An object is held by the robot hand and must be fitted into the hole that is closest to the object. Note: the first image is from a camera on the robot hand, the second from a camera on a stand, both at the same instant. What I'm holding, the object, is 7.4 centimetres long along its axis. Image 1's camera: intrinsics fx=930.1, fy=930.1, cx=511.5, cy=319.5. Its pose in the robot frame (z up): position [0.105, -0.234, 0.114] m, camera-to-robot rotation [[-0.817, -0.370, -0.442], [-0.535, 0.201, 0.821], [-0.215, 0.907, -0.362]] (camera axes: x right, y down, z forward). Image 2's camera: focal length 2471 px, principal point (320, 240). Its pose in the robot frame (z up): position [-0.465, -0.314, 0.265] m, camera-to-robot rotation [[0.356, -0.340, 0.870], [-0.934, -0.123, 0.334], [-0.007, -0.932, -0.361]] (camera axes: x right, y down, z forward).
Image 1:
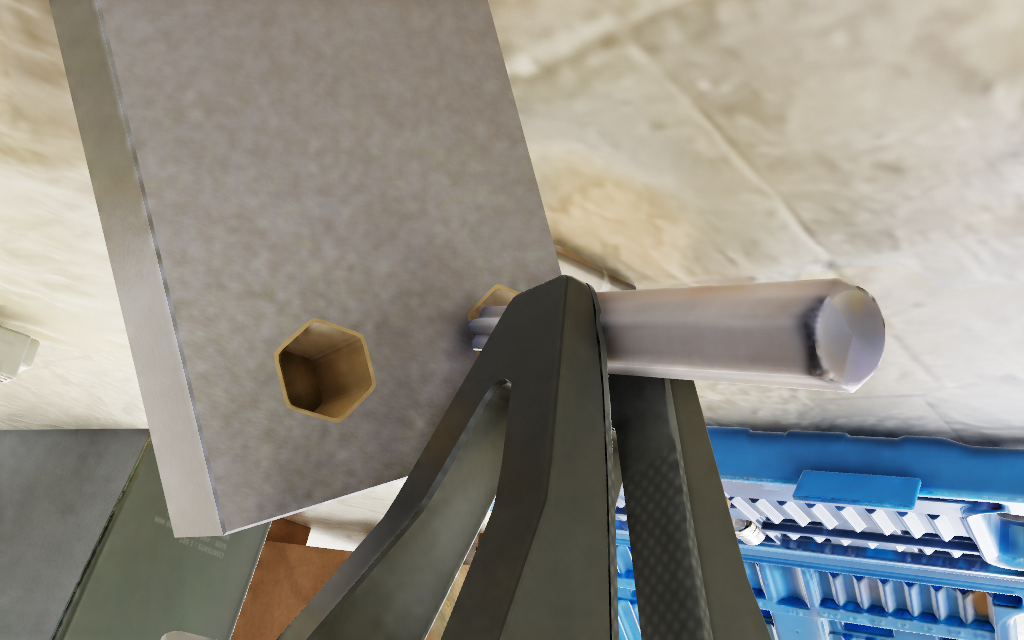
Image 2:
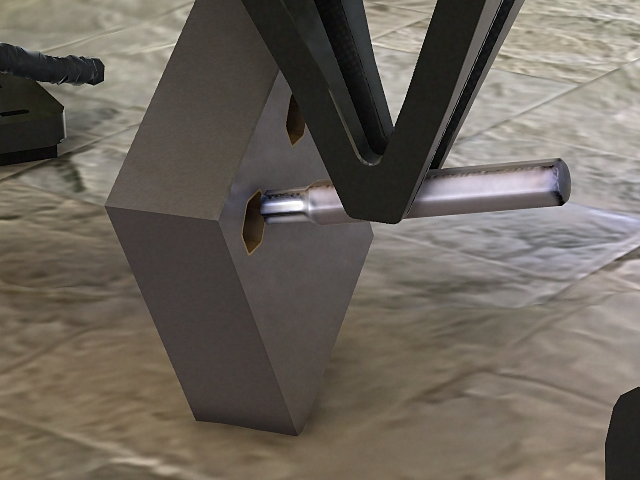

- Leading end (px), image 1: (487, 331)
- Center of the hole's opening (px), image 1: (509, 329)
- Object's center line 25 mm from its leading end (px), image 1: (569, 332)
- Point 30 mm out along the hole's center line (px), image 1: (622, 288)
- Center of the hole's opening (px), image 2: (254, 222)
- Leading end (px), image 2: (265, 207)
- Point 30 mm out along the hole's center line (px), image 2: (374, 237)
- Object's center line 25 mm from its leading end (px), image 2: (362, 199)
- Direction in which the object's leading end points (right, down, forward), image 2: [-0.91, 0.07, 0.41]
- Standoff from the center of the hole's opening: 1 mm
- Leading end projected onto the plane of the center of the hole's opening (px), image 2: (261, 207)
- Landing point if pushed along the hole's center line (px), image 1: (484, 332)
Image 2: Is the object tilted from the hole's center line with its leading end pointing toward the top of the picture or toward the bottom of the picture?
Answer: Down
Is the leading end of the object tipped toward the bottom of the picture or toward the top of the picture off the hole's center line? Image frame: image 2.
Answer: Down
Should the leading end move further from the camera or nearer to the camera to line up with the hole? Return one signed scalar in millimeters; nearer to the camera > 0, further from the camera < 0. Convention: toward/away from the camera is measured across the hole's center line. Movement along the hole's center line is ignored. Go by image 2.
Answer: 3
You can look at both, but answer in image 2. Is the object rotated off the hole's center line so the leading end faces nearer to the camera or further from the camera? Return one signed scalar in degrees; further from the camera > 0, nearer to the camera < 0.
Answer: 5
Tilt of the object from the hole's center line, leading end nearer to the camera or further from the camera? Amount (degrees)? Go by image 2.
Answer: 5 degrees further
